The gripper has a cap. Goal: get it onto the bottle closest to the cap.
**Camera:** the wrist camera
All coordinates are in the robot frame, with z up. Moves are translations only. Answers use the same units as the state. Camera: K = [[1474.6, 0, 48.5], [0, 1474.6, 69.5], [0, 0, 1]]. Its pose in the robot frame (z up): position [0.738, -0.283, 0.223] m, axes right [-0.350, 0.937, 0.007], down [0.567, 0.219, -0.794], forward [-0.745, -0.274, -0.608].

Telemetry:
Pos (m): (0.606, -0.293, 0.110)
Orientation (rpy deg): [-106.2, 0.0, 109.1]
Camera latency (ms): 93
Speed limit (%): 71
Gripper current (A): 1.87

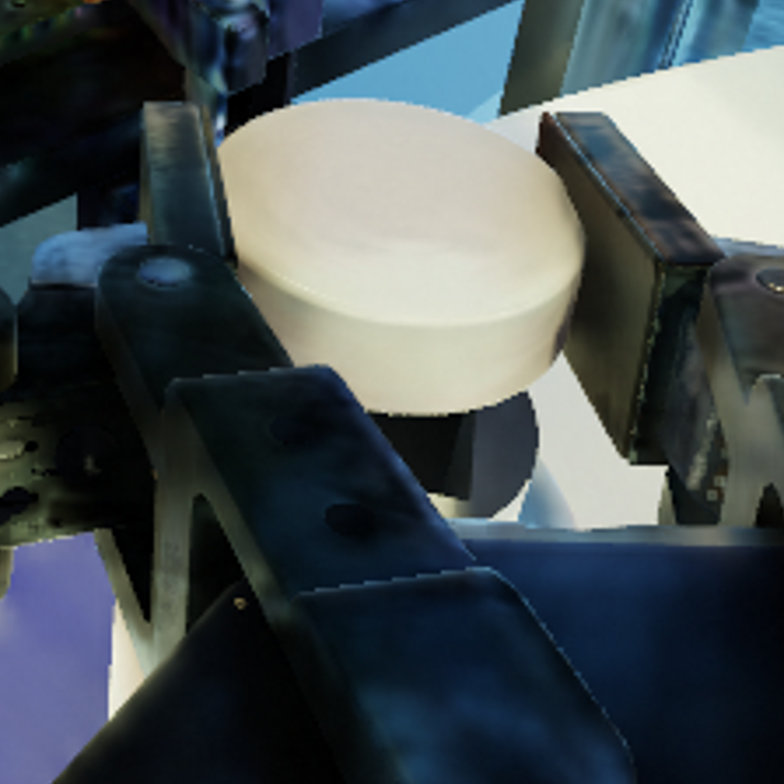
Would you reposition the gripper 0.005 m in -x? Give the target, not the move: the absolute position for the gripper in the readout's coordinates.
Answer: (0.601, -0.293, 0.110)
